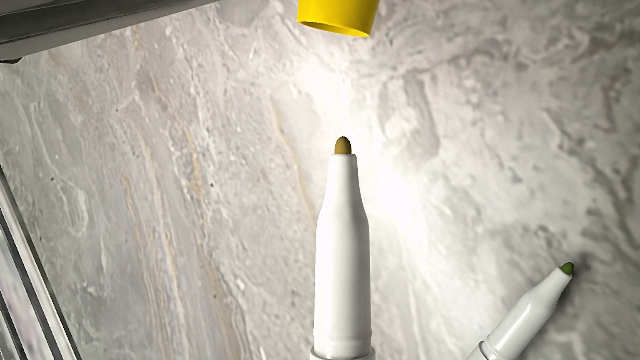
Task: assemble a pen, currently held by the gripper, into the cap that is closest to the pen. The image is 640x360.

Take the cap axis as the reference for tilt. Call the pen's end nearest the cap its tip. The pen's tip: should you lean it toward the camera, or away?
toward
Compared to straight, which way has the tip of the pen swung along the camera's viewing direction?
Away from the camera
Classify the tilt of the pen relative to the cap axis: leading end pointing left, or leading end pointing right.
left
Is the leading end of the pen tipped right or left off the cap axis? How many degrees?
11 deg left
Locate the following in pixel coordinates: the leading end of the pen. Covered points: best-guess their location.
[343, 135]
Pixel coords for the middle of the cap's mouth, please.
[333, 29]
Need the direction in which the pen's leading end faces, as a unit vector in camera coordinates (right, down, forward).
[0.00, -1.00, -0.06]
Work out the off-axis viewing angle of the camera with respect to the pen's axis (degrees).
89
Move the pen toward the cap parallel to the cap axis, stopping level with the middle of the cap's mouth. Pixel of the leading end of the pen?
[363, 35]
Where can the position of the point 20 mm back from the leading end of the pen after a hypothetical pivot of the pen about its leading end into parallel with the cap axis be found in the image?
[317, 264]
